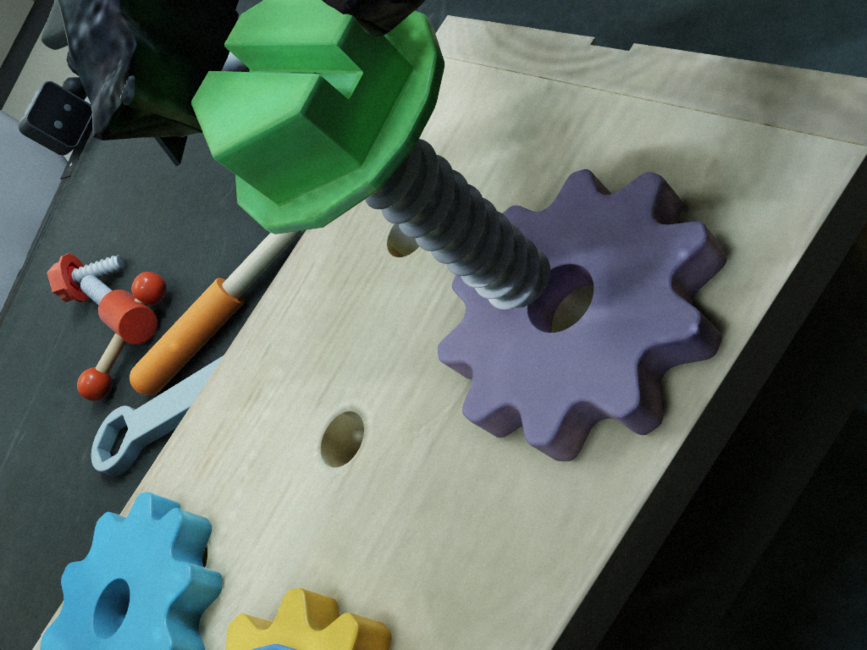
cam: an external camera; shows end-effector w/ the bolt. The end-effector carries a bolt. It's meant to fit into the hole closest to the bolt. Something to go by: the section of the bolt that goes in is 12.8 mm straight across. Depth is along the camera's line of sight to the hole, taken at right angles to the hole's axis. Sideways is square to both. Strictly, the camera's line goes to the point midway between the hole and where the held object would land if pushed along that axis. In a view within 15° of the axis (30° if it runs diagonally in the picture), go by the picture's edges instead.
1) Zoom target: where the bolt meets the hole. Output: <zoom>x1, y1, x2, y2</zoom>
<zoom>310, 50, 660, 400</zoom>
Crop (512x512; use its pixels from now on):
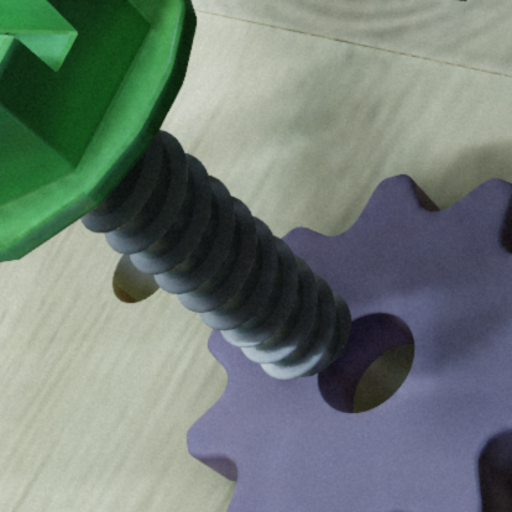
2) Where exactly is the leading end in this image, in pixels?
(311, 334)
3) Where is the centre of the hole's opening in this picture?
(364, 362)
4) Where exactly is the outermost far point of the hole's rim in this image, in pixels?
(333, 336)
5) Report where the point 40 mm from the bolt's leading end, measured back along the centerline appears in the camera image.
(89, 138)
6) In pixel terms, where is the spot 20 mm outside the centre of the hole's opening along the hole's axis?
(270, 281)
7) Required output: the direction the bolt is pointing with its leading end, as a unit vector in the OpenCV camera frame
[0.58, 0.41, 0.70]
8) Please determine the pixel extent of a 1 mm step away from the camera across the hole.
6.2
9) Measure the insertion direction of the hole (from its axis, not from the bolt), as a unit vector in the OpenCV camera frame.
[0.61, 0.42, 0.67]
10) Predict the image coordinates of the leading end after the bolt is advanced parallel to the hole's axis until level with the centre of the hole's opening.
(360, 375)
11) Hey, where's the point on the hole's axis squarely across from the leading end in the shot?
(315, 320)
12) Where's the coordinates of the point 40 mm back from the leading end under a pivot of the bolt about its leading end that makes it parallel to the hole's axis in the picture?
(76, 139)
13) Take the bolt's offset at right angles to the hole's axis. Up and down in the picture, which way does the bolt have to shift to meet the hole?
Up
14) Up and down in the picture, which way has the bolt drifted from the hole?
Down
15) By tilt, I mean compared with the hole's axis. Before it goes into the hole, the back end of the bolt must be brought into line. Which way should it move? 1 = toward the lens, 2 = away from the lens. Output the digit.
2
